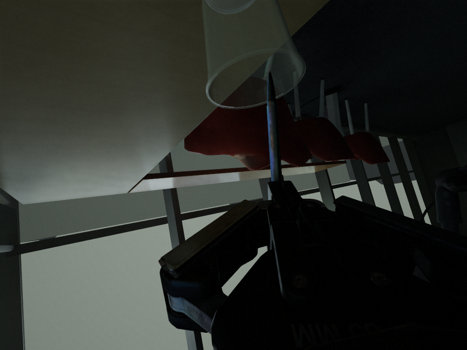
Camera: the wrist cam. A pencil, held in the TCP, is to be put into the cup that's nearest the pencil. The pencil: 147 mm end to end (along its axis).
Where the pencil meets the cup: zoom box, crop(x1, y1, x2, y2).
crop(130, 0, 390, 260)
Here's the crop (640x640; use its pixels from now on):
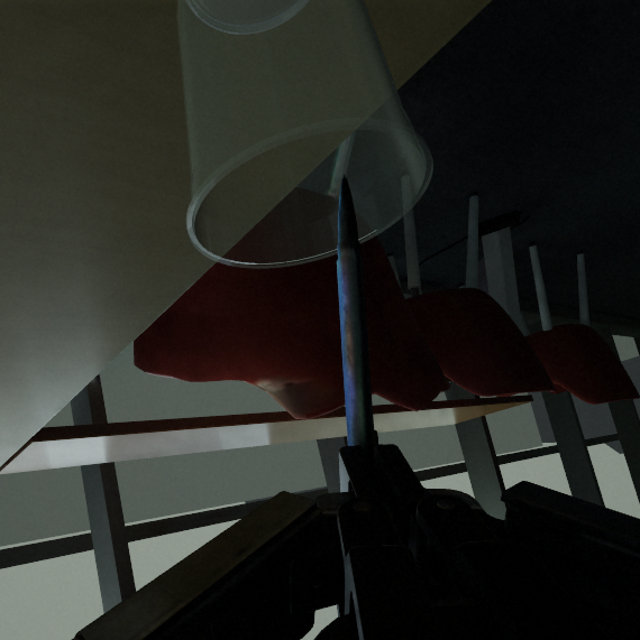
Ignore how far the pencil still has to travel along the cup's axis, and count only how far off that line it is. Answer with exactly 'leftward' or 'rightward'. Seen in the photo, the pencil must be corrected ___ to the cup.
leftward
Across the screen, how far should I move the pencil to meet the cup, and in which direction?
15.5 mm to the left
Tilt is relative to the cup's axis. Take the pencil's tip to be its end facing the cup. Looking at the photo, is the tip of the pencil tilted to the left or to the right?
To the right.
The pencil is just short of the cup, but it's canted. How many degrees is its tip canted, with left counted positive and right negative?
-10°
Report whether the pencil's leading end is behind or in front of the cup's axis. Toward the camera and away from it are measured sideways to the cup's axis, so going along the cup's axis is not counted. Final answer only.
in front
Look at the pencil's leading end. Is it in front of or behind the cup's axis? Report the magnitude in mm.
19.5 mm in front
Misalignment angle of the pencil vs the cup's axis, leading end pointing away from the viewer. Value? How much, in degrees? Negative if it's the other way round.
0
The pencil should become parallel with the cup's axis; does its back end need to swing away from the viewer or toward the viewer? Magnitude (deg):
0 degrees
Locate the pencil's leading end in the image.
[344, 175]
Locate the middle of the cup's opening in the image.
[308, 210]
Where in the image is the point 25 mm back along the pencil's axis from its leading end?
[348, 243]
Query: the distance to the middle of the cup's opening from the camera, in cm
22.9 cm
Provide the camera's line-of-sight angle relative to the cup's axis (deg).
61
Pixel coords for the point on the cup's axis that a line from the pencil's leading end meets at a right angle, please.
[309, 216]
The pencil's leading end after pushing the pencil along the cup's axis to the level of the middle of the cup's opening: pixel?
[342, 168]
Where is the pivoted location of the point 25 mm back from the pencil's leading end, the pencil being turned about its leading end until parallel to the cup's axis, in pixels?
[360, 240]
